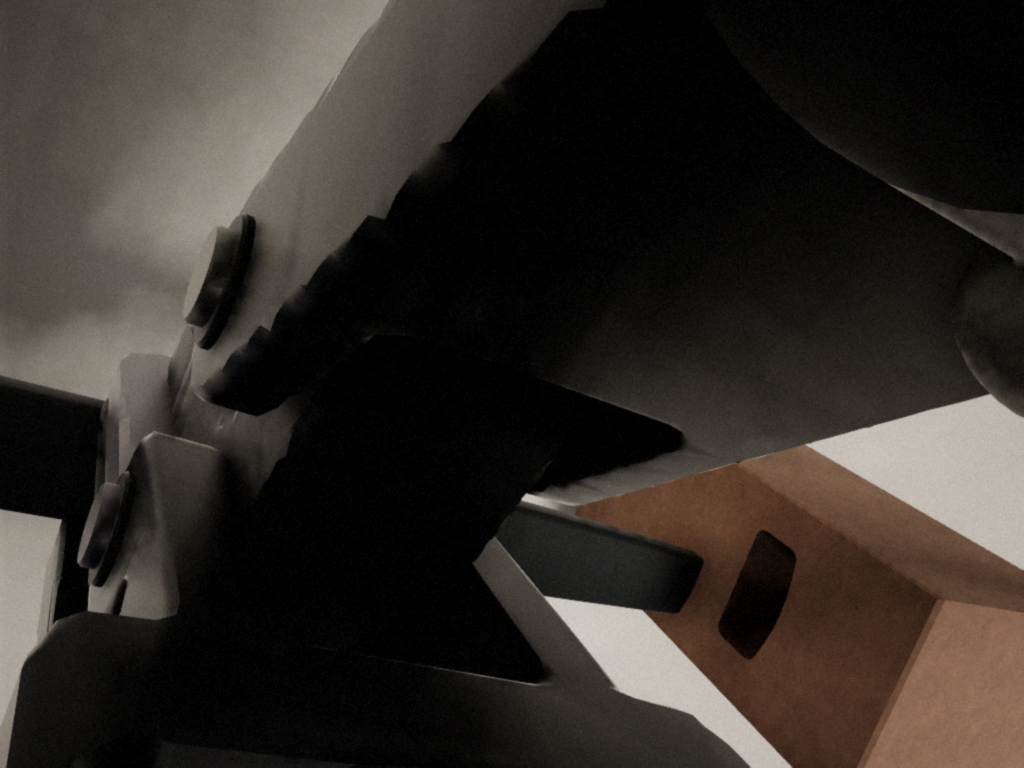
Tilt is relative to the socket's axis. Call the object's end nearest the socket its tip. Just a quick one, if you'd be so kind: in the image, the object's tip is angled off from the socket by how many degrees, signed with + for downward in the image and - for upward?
+3°
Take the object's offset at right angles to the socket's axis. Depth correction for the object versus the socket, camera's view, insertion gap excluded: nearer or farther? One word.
nearer
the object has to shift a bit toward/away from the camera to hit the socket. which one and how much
toward, 10 mm
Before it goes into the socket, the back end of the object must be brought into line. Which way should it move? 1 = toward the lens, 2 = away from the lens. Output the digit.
2
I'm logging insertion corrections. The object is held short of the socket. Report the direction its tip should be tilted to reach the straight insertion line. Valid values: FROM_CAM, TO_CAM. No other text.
TO_CAM
